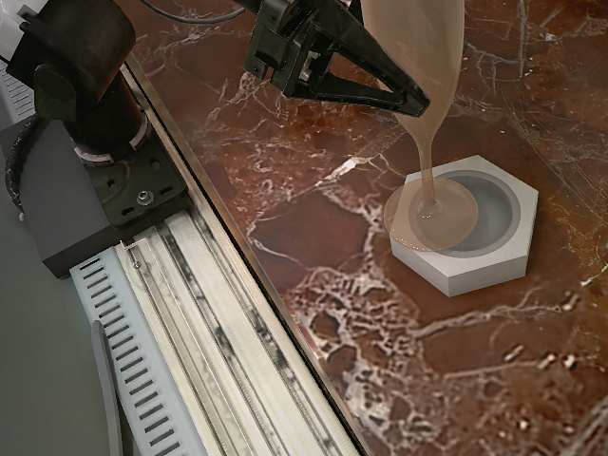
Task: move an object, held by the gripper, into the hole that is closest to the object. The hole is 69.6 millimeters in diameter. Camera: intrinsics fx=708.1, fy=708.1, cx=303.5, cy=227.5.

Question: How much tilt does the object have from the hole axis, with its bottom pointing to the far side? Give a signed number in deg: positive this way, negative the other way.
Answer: -1

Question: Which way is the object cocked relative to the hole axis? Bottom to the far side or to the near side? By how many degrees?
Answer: 1° to the near side

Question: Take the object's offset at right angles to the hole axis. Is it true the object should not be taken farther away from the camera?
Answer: No

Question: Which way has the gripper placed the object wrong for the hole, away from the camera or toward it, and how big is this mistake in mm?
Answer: Toward the camera, 4.4 mm.

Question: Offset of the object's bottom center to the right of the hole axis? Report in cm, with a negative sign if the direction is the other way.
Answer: -2.41

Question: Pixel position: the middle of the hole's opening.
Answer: x=463, y=212

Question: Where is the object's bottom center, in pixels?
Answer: x=430, y=214

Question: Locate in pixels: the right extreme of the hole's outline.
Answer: x=512, y=209

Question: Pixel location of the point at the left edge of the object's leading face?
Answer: x=383, y=217

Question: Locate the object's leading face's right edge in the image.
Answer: x=478, y=211

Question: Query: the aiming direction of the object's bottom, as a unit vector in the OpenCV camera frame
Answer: [0.19, 0.60, 0.78]

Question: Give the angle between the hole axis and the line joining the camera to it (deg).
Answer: 37

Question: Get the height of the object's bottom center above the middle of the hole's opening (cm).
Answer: 0.55

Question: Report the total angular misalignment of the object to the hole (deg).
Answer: 1

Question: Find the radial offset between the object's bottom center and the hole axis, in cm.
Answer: 2.45
